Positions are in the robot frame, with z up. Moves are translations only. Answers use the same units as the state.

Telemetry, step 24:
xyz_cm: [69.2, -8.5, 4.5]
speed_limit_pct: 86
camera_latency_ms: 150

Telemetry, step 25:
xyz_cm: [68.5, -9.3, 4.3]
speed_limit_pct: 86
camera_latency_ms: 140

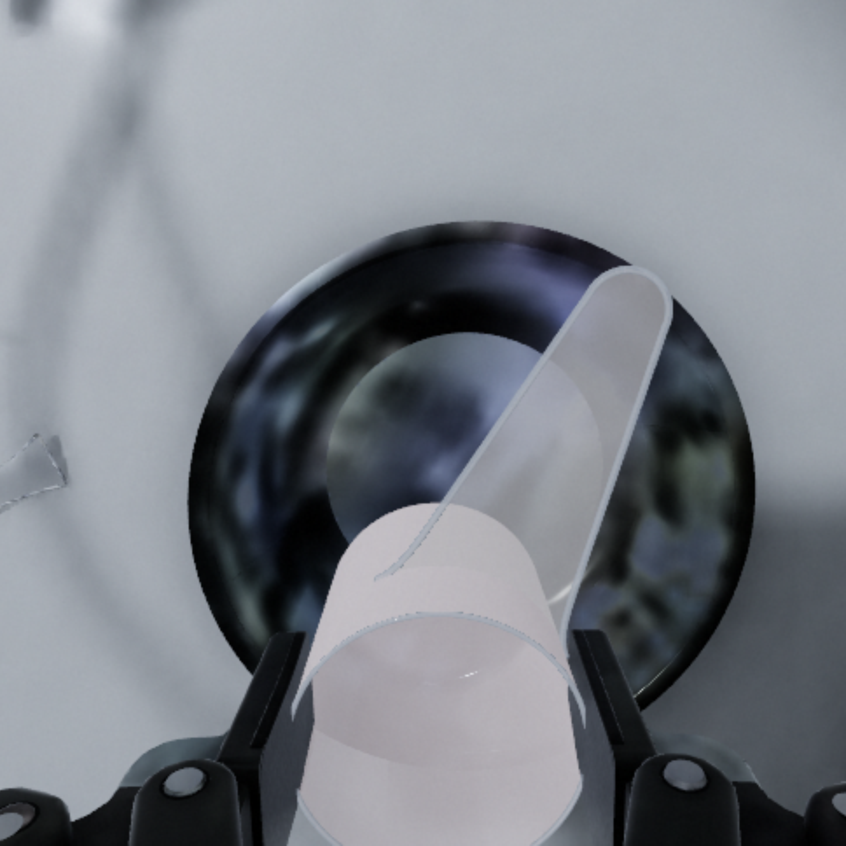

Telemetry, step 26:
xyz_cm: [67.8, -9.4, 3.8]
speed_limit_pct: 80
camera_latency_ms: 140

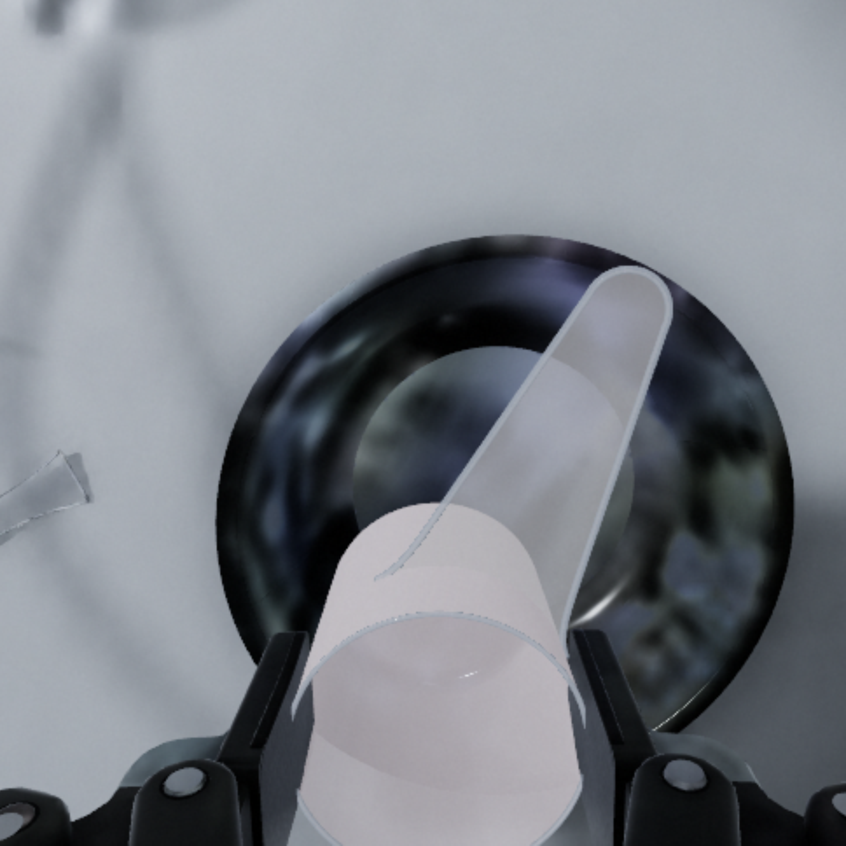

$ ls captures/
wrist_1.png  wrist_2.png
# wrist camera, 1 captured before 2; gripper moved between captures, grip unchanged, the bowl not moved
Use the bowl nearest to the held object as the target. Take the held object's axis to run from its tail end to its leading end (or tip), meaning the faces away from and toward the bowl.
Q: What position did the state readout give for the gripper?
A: [67.8, -9.4, 3.8]
